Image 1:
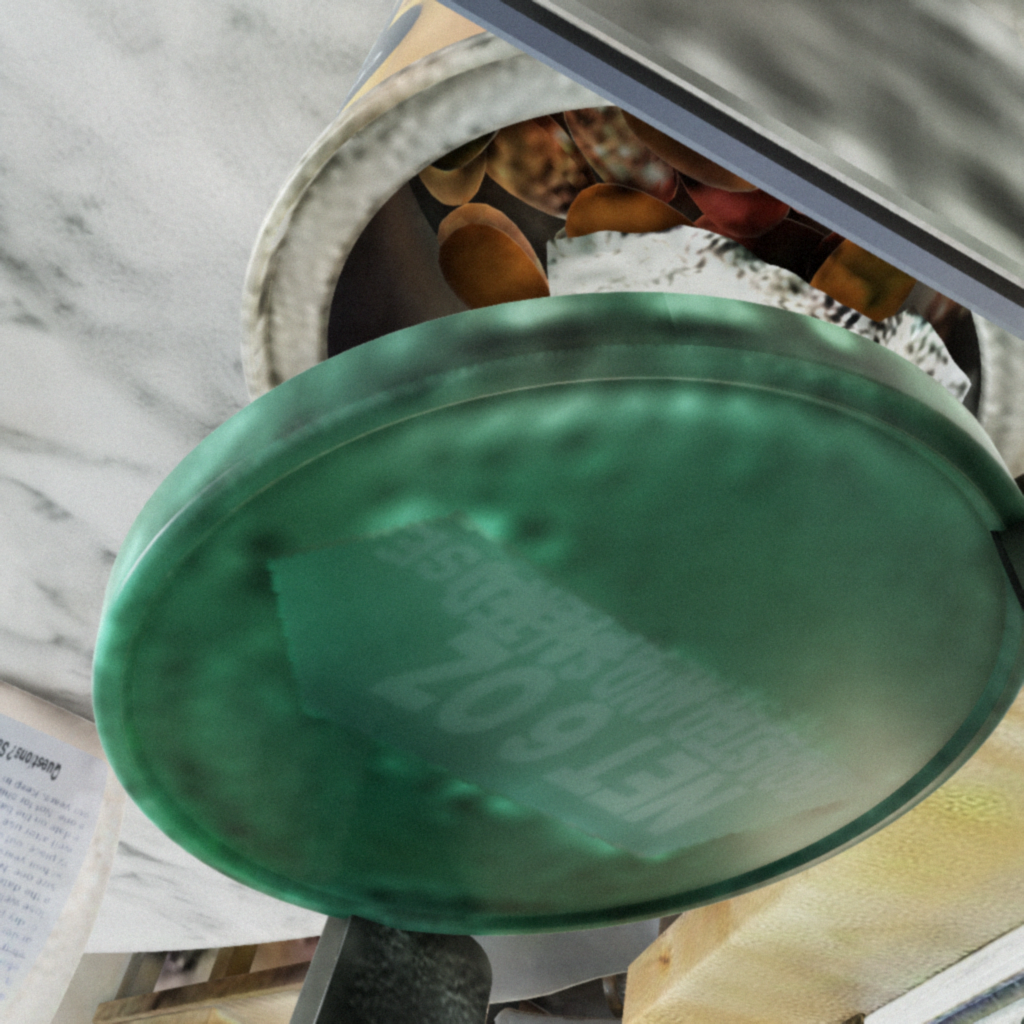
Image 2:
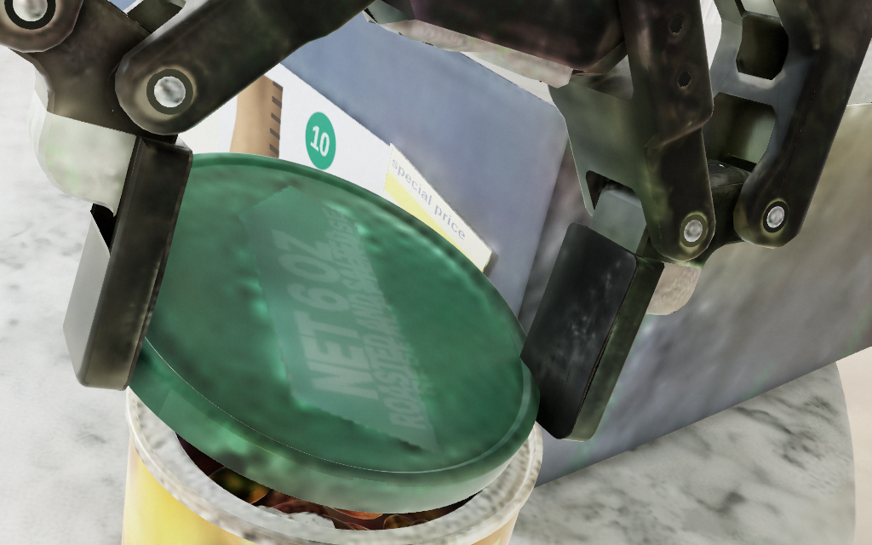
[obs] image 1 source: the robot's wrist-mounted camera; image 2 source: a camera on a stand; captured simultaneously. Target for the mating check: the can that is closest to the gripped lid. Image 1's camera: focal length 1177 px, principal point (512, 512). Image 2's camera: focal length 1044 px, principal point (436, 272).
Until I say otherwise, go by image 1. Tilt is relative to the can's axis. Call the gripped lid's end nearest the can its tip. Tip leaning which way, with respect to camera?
Away from the camera.
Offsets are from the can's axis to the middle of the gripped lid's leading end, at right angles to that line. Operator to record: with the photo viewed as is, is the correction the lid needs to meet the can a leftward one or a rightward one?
Rightward
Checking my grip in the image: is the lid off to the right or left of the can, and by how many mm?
Left, 2.5 mm
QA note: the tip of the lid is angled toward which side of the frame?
Left
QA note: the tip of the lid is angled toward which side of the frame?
Left
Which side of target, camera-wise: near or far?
Far.
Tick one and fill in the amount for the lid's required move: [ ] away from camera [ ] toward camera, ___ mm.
Toward camera, 11.1 mm
